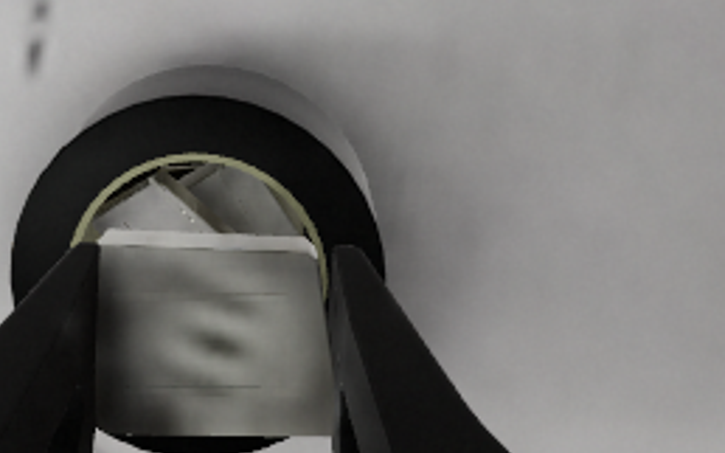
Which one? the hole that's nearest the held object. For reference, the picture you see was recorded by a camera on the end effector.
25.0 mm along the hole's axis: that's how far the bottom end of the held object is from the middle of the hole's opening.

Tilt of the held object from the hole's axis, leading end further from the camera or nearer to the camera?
further

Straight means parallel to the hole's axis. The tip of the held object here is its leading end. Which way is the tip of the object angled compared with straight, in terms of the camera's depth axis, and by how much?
Away from the camera, 12°

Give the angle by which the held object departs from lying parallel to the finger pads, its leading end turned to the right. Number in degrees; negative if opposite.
0

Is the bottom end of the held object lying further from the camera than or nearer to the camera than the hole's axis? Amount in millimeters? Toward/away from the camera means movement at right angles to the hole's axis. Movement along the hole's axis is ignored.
nearer, 9 mm

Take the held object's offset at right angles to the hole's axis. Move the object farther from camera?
Yes

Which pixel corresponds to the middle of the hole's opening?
[196, 281]

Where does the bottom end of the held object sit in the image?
[218, 317]

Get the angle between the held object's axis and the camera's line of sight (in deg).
16 degrees

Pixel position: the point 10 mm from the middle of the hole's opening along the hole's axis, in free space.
[188, 315]

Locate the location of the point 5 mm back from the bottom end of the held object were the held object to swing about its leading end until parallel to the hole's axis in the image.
[215, 339]

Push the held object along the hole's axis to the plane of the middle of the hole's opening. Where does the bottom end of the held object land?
[232, 232]
